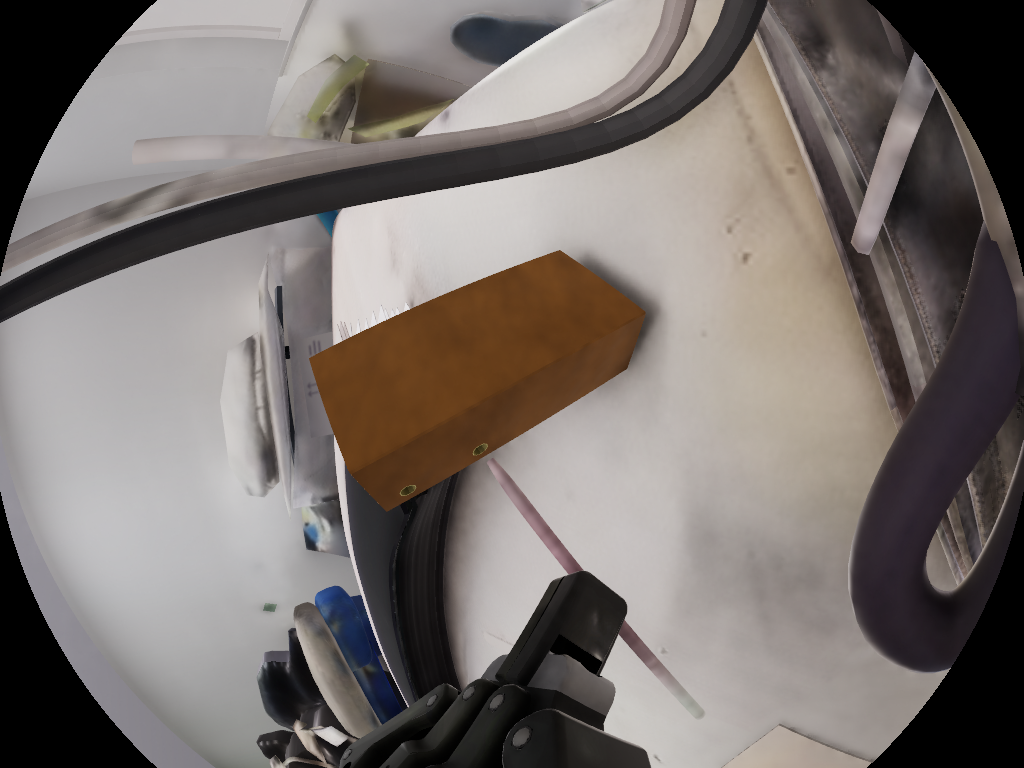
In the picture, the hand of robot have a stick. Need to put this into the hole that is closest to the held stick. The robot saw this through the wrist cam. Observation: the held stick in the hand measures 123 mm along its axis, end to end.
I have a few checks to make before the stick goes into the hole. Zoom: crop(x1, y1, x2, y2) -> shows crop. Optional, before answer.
crop(440, 430, 540, 530)
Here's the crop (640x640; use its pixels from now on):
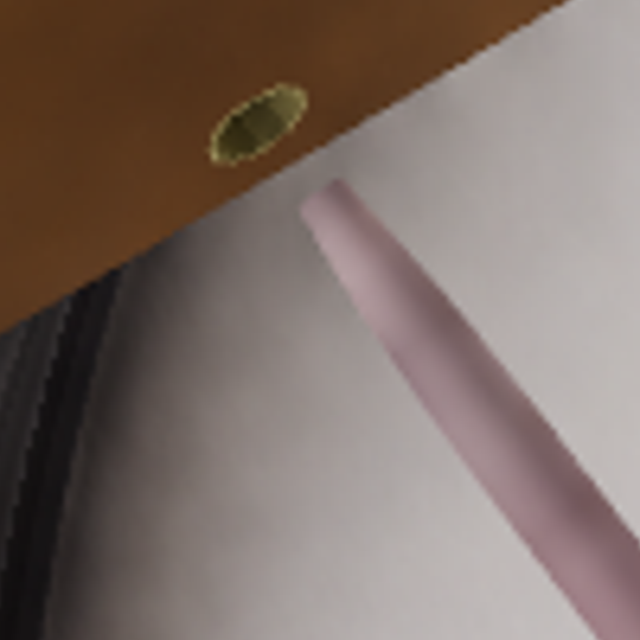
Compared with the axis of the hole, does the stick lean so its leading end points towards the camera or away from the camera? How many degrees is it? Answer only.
Towards, 16°
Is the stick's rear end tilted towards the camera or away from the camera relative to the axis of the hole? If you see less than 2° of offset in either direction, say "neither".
Away
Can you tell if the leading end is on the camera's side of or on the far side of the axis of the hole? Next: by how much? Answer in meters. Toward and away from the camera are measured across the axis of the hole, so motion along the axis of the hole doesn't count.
Camera's side, 0.0003 m
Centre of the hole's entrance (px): (257, 125)
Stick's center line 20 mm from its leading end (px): (573, 532)
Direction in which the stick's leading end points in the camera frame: [-0.59, -0.76, 0.26]
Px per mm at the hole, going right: 20.6
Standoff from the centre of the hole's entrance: 0.0050 m
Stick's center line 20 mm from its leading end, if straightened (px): (565, 525)
